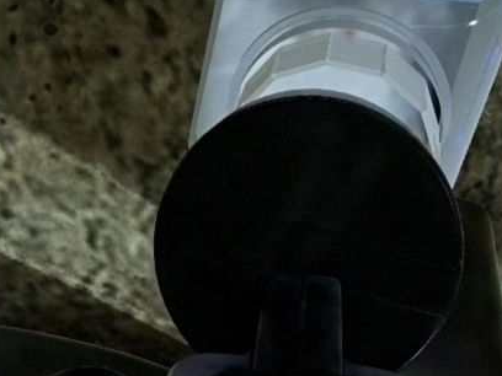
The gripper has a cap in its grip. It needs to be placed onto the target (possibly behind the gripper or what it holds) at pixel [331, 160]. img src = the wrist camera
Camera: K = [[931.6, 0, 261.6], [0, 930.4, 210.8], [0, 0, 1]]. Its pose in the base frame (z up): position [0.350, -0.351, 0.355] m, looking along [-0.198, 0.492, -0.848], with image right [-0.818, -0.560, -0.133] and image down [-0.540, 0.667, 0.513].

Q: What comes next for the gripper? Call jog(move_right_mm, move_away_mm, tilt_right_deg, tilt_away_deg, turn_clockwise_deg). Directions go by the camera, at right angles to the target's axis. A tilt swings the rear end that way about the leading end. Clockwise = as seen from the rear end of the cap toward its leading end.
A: jog(2.2, 1.9, 0, 20, 0)

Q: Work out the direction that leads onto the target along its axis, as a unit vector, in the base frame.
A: [0.00, 0.00, -1.00]

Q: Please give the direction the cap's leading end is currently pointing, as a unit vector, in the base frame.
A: [-0.16, 0.31, -0.94]

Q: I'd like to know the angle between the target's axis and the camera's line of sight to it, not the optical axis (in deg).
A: 28 degrees

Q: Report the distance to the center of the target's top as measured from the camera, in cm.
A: 21.4 cm

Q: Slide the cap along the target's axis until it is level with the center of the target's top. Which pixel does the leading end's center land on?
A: (322, 151)
